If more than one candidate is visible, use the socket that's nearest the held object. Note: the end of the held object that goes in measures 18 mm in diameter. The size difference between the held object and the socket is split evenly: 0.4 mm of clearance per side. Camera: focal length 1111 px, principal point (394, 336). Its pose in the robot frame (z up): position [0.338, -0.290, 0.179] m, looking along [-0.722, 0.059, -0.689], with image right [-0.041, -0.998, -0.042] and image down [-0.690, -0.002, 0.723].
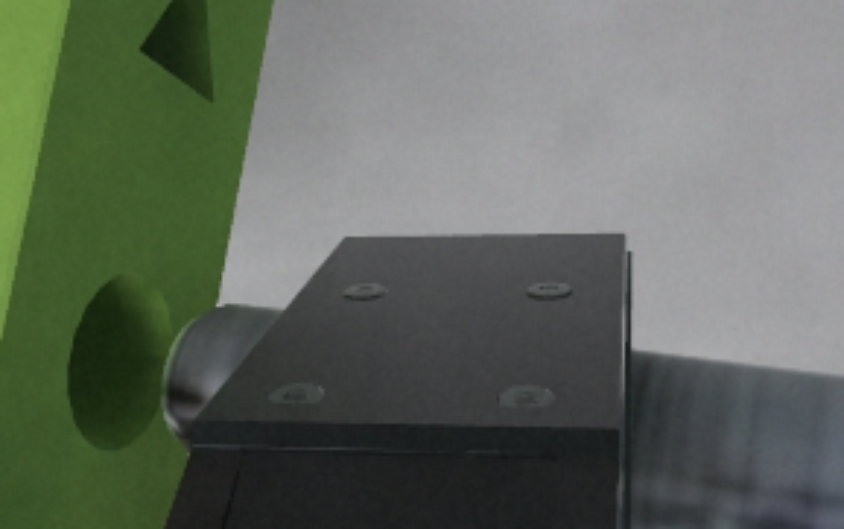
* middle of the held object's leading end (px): (196, 379)
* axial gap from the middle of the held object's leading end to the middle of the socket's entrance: 7.1 mm
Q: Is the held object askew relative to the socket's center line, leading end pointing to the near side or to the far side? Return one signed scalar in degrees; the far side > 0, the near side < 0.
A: 0
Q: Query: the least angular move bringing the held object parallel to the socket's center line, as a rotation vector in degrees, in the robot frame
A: [0, 0, -1]
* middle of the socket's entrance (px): (124, 362)
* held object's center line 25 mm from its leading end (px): (418, 413)
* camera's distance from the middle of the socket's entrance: 12.0 cm
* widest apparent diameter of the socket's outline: 181 px
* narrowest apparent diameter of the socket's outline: 101 px
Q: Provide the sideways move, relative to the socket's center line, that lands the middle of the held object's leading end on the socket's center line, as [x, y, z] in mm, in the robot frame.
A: [2.8, 0.7, 1.3]
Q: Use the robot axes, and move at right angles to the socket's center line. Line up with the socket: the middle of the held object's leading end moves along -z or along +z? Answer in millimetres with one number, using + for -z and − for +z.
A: -1.3
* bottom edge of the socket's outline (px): (108, 452)
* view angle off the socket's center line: 57°
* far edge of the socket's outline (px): (170, 369)
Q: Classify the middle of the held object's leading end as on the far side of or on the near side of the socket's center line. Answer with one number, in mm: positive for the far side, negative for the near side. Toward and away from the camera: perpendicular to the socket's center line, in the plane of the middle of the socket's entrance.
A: 3.1
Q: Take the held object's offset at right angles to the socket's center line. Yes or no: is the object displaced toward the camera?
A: No
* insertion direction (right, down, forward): [-0.93, -0.12, 0.34]
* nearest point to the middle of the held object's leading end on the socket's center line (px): (182, 371)
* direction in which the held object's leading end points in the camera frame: [-0.93, -0.12, 0.34]
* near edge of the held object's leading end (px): (158, 373)
